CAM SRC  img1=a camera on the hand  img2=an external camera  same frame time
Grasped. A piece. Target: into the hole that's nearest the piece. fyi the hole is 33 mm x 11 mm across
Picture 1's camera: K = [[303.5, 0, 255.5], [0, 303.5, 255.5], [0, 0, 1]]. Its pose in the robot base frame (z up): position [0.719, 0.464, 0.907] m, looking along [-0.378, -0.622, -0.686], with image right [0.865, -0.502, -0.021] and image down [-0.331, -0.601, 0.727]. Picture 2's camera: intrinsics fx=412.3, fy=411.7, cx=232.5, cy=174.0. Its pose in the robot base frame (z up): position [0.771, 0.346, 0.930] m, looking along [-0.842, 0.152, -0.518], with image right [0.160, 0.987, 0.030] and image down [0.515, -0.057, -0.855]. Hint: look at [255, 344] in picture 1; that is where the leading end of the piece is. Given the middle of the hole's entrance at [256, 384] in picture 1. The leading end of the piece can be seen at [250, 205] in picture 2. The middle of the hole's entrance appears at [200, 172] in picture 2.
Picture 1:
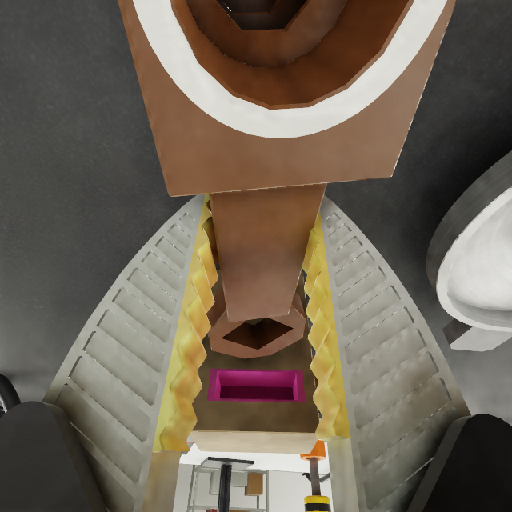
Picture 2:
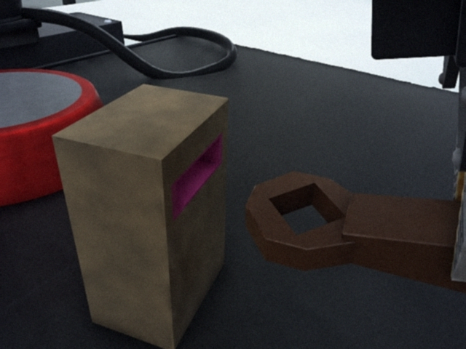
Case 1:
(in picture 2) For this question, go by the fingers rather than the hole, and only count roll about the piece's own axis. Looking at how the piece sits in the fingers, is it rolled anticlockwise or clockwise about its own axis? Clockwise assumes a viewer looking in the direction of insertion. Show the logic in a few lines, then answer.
Across its leading end, its midline runs from [243, 219] to [256, 192]
Square in the fingers, that would run from [243, 217] to [256, 195]
So it's rolled about 10° anticlockwise
So: anticlockwise

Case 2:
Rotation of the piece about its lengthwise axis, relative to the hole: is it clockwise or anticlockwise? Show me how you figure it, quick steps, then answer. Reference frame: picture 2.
Across its leading end, its midline runs from [243, 219] to [256, 192]
Matched to the hole, that would run from [243, 217] to [256, 195]
So it's rolled about 10° anticlockwise
So: anticlockwise

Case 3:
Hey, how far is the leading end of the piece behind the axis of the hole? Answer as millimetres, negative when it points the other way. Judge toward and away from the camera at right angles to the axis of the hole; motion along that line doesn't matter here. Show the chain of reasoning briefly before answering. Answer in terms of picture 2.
Picture 2: leading end at [250, 205], hole at [200, 172]
Picture 1: leading end at [255, 344], hole at [256, 384]
Let g be the gap along the axis, d the offset away from picture 2's camera, and s the offset downward in picture 2
s ≈ 6.8 mm
In picture 2 it looks 18.3 mm out along the axis: 0.93 g + 0.36 d - 0.01 s = 18.3
In picture 1 it looks 0.0 mm across the axis (right is positive): -0.8 d + 0.6 s = 0.0
Solving: g = 17.8 mm, d = 5.1 mm
So: 5.1

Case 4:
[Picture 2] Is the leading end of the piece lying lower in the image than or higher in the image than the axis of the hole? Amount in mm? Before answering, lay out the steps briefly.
Leading end at [250, 205], hole at [200, 172]
Gap along the axis ≈ 17.8 mm
Pushed straight in, it lands at [200, 193]
Its miss has a component of 20.4 px toward the bottom of the picture
Scale that way ≈ 3.01 px/mm
Offset = 20.4 / 3.01 = 6.8 mm
So: 6.8 mm lower
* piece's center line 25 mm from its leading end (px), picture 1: [255, 308]
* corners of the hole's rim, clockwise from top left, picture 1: [217, 370], [296, 372], [298, 400], [214, 398]
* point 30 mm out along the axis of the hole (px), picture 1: [255, 351]
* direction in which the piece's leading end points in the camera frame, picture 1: [0.00, 0.68, 0.73]
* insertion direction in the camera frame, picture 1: [0.01, 0.69, 0.73]
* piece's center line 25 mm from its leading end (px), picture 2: [327, 224]
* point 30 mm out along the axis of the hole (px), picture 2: [289, 192]
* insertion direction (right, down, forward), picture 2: [-0.94, -0.21, 0.29]
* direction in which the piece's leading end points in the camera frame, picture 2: [-0.94, -0.20, 0.29]
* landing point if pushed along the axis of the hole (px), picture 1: [256, 364]

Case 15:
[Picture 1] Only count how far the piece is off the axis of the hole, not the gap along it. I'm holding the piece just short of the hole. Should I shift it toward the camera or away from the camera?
I should shift it toward the camera.

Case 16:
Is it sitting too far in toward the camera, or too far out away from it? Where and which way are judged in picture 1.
Too far out away from it
